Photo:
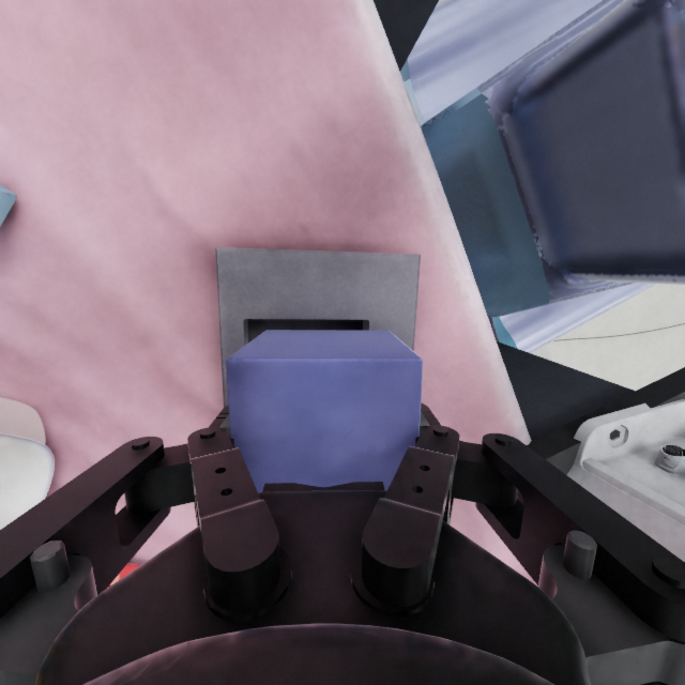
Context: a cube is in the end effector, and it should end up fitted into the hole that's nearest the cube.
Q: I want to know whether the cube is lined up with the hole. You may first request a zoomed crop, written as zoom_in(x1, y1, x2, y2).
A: zoom_in(240, 210, 510, 480)
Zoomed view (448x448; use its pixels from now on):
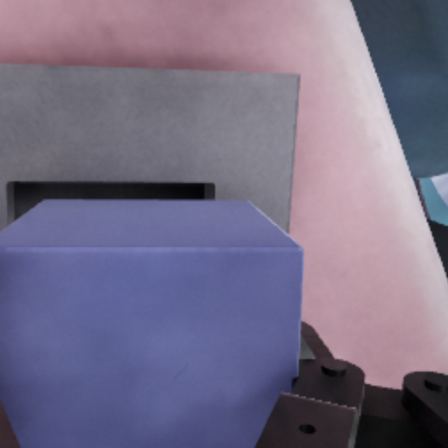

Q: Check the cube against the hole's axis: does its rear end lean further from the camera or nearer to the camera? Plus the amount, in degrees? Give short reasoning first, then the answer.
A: Leading end at (146, 305)
50 mm back along its center line: (144, 373)
If it were straight, that would be at (167, 378)
The difference has a component of 10.3 px nearer to the camera
At about 3.7 px/mm, that's 10.3 / 3.7 = 2.8 mm
Its rear end leans asin(2.8 / 50) = 3° that way, so its leading end points further from the camera
Answer: nearer, 3 degrees

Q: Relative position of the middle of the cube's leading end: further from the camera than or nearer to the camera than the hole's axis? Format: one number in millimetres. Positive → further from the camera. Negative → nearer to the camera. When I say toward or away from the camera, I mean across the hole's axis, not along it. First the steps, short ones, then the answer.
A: Leading end at (146, 305), hole at (113, 287)
Gap along the axis ≈ 6.3 mm
Pushed straight in, it lands at (144, 298)
Its miss has a component of 17.5 px further from the camera
Scale that way ≈ 2.76 px/mm
Offset = 17.5 / 2.76 = 6.3 mm
Answer: 6.3
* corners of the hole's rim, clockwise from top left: (5, 181), (215, 182), (206, 380), (13, 389)
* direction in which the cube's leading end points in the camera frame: [-0.03, -0.18, 0.98]
